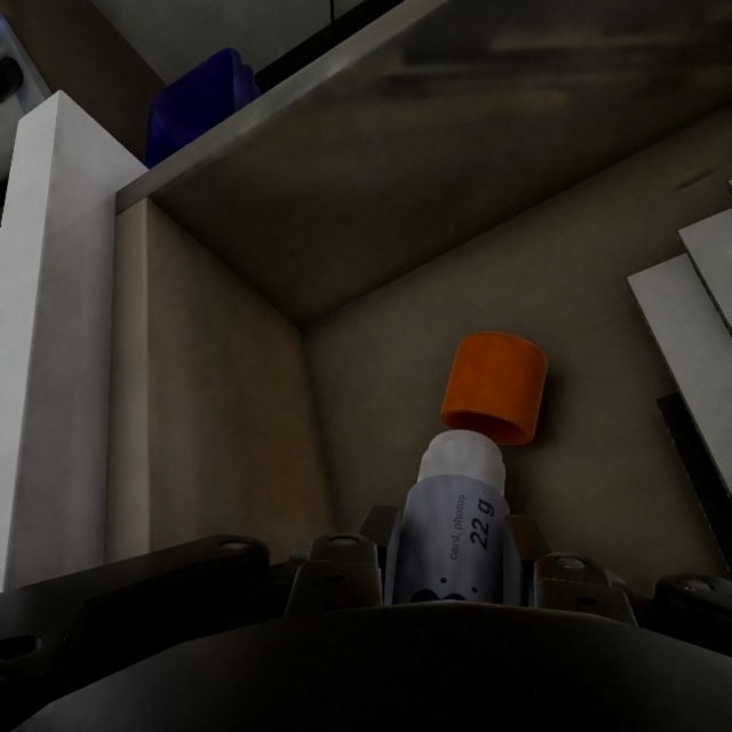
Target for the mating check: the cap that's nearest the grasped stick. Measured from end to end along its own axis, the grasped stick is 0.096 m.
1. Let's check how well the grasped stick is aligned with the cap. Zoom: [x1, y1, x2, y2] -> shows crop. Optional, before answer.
[240, 410, 510, 680]
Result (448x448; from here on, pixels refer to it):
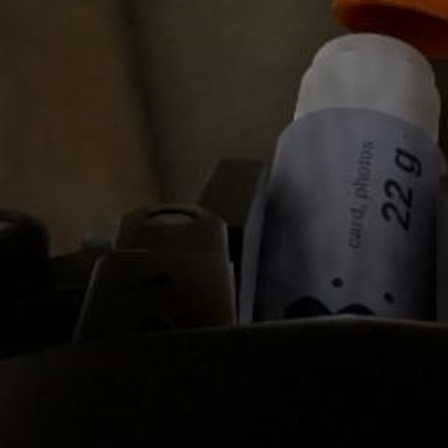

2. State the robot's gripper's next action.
Swing the grasped stick's back end 4° left and 26° away from the camera, pivoting on its leading end. Shift the grasped stick 0.41 cm right. Then push it straight in.
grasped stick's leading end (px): [372, 75]
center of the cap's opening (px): [407, 31]
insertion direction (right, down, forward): [0.27, -0.90, 0.35]
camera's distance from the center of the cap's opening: 19.0 cm
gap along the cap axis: 0.91 cm
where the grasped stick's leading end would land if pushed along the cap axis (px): [384, 26]
